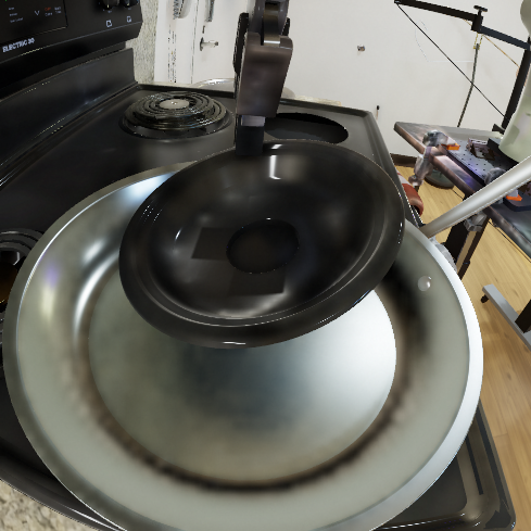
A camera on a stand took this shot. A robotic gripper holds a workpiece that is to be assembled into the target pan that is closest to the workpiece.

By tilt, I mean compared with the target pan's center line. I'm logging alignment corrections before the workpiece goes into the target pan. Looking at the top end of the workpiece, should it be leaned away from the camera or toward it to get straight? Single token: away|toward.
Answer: away

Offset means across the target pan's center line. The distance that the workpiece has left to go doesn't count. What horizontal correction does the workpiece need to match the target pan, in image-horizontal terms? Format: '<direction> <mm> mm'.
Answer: left 12.9 mm

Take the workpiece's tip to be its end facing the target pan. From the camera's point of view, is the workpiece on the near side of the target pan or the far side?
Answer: The far side.

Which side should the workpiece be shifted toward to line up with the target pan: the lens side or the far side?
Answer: the lens side

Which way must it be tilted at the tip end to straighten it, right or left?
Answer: left

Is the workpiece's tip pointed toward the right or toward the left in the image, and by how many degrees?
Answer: Toward the right, 15°
